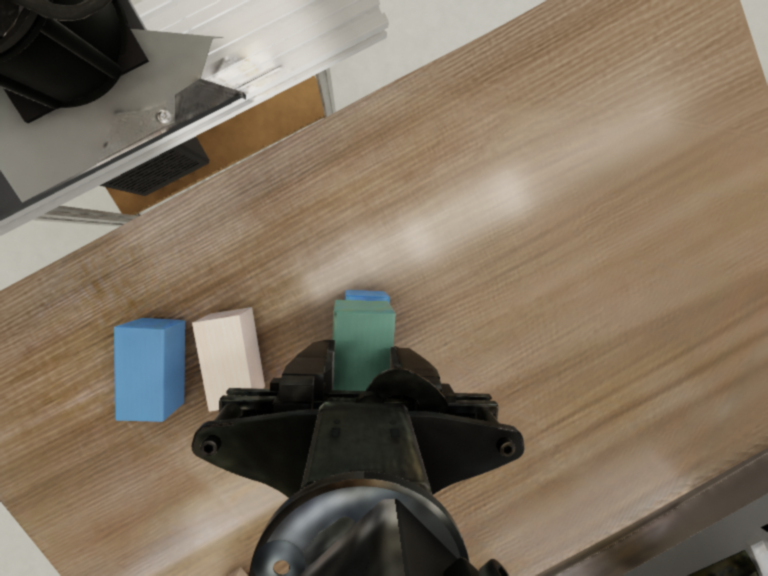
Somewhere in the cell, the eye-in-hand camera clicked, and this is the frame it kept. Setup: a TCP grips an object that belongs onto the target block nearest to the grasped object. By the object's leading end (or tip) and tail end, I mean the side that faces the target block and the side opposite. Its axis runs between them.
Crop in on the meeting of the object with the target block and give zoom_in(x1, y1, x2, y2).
zoom_in(260, 190, 470, 400)
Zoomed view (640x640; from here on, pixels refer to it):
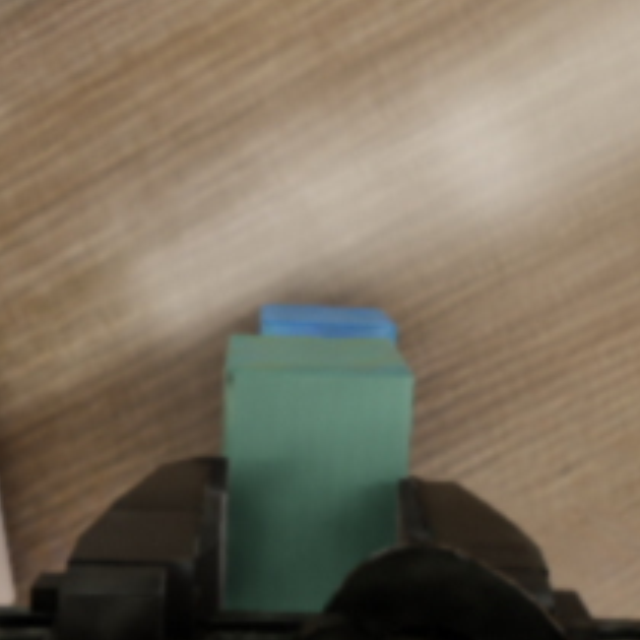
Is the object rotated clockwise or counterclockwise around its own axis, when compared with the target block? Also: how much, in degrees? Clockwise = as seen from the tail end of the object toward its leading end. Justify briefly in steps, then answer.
Across its leading end, its midline runs from (222, 493) to (382, 497)
Matched to the target block, that would run from (222, 492) to (382, 497)
So it's rolled about 0°
Answer: 0°
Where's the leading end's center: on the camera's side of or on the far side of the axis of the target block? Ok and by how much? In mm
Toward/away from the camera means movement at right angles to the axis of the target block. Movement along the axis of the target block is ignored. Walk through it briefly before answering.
Leading end at (303, 495), target block at (321, 461)
Gap along the axis ≈ 27.9 mm
Pushed straight on, it lands at (301, 455)
Its miss has a component of 7.9 px towards the camera
Scale that way ≈ 4.53 px/mm
Offset = 7.9 / 4.53 = 1.7 mm
Answer: 1.7 mm to the camera's side
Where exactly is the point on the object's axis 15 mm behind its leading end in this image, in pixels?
(304, 524)
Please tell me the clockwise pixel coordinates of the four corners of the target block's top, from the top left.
(260, 318), (397, 325), (379, 598), (246, 594)
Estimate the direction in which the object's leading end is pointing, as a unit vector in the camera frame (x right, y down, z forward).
[-0.09, -0.16, 0.98]
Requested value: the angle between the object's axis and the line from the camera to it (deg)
19
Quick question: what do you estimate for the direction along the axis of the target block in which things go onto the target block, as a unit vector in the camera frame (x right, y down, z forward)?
[-0.08, -0.12, 0.99]
